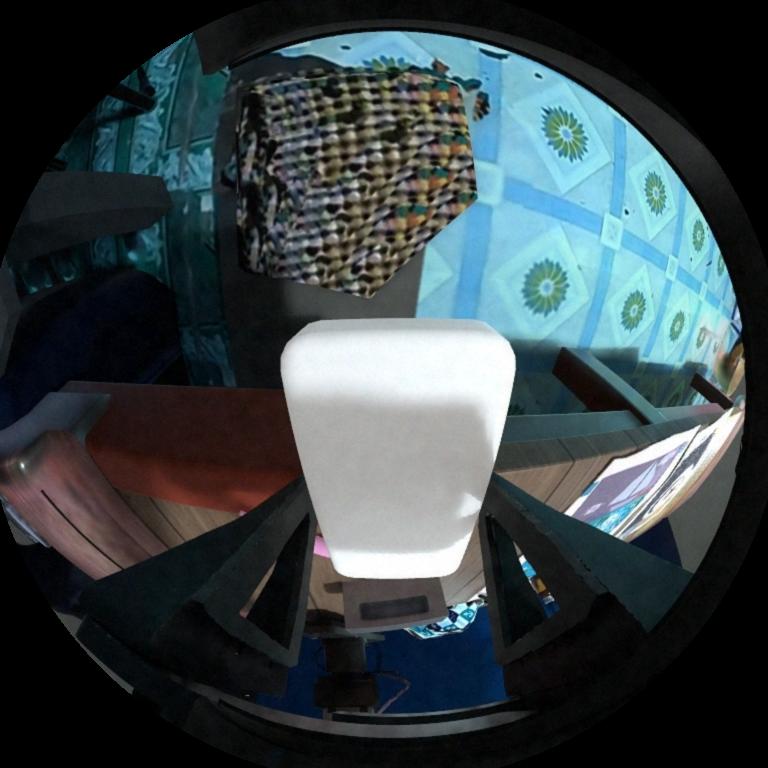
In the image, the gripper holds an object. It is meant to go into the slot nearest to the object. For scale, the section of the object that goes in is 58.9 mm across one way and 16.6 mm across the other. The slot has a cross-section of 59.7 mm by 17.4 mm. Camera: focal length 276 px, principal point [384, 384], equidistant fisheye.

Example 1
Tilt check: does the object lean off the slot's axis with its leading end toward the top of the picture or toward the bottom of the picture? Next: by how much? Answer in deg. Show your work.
Leading end at [396, 566]
50 mm back along its center line: [398, 509]
If it were straight, that would be at [398, 520]
The difference has a component of 11.1 px toward the top of the picture
At about 2.3 px/mm, that's 11.1 / 2.3 = 4.8 mm
Its tail end leans asin(4.8 / 50) = 6° that way, so its leading end points toward the bottom of the picture
=> down, 6 degrees
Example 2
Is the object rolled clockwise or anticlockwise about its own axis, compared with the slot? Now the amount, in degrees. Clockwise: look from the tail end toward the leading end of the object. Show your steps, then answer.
Across its leading end, its midline runs from [346, 564] to [446, 564]
Matched to the slot, that would run from [346, 570] to [445, 558]
So it's rolled about 8° clockwise
=> clockwise, 8 degrees
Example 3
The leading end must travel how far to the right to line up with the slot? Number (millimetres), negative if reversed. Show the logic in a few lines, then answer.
Leading end at [396, 566], slot at [394, 608]
Gap along the axis ≈ 120.1 mm
Pushed straight in, it lands at [394, 609]
Its miss has a component of 0.2 px to the right
Scale that way ≈ 1.17 px/mm
Offset = 0.2 / 1.17 = 0.2 mm
=> -0.2
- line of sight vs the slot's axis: 11 degrees
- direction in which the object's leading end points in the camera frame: [0.02, 0.89, 0.45]
